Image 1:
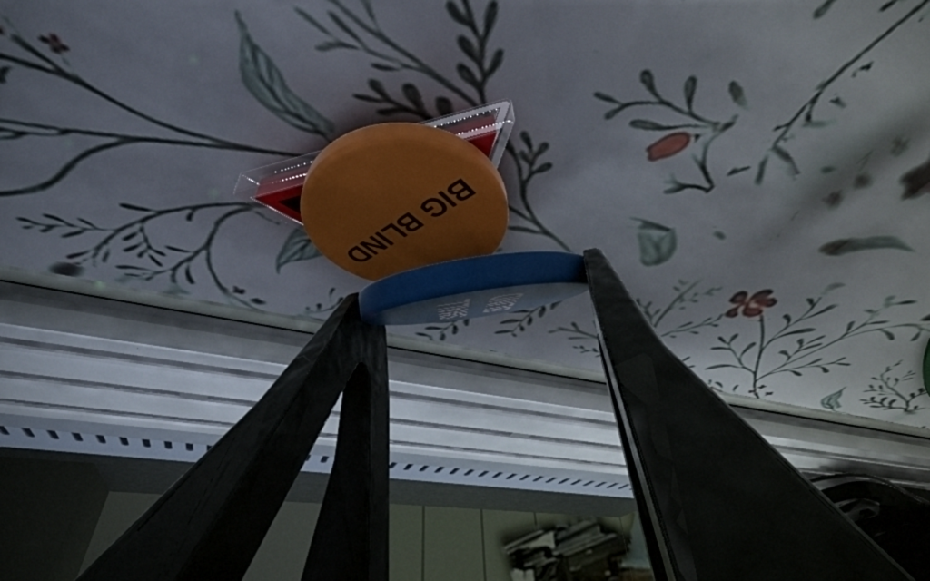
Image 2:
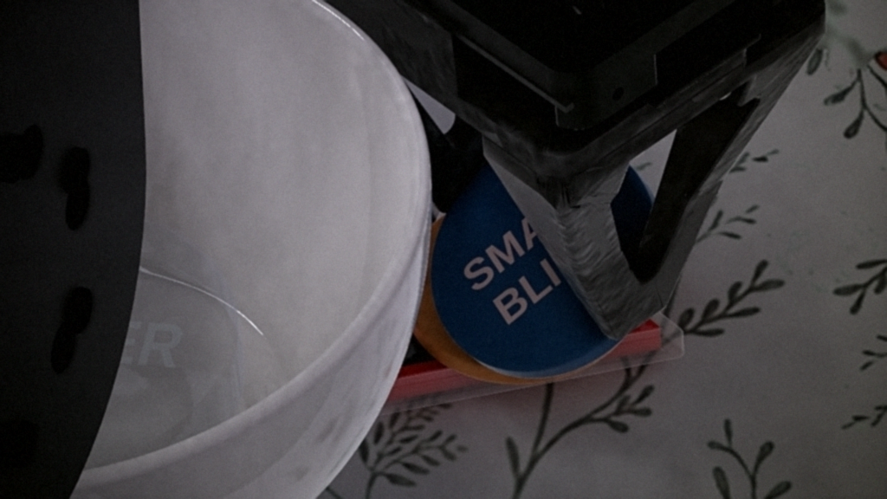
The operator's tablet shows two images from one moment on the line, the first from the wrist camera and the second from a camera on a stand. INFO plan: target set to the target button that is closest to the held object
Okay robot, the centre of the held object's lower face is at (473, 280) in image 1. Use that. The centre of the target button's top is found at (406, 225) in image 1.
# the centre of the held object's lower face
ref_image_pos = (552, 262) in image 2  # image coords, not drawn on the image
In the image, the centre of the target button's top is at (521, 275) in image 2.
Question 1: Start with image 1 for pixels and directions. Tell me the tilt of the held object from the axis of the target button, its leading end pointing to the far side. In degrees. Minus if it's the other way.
-28
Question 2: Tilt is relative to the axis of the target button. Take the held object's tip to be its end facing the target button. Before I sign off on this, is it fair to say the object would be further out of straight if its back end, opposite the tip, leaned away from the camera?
Yes
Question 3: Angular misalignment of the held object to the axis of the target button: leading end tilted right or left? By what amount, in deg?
Left, 7°
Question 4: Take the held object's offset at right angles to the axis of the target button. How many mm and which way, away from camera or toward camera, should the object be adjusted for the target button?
1.5 mm away from the camera.
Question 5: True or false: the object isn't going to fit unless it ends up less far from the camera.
False
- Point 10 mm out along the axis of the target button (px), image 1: (404, 256)
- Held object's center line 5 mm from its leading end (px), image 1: (476, 303)
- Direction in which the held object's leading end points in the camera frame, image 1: [-0.14, -0.98, 0.15]
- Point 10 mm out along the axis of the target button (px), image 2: (518, 242)
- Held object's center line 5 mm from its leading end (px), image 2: (541, 253)
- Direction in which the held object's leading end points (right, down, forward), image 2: [0.45, 0.35, 0.82]
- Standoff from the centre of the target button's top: 18.3 mm
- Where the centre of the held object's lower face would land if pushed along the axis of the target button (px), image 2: (557, 323)
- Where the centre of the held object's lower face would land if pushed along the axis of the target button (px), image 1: (469, 220)
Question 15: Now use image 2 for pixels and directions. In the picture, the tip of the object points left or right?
right
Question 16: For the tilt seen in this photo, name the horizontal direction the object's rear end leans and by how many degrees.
Left, 23°
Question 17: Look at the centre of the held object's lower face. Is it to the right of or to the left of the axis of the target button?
Right
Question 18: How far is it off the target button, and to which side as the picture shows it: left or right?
6.4 mm to the right
